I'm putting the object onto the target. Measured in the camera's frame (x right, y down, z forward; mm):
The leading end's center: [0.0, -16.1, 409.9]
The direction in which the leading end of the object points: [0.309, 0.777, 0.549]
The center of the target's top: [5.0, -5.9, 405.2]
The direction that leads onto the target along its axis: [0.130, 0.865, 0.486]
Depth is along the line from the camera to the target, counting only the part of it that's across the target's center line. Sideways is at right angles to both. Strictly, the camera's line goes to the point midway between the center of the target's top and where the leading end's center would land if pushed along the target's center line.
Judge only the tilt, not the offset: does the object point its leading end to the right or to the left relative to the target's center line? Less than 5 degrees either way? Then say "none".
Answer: Right
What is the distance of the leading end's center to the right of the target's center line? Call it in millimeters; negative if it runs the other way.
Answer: -4
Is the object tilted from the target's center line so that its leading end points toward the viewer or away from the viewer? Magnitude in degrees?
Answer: Away, 5 degrees
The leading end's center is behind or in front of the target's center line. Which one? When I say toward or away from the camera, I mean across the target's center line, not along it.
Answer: Behind
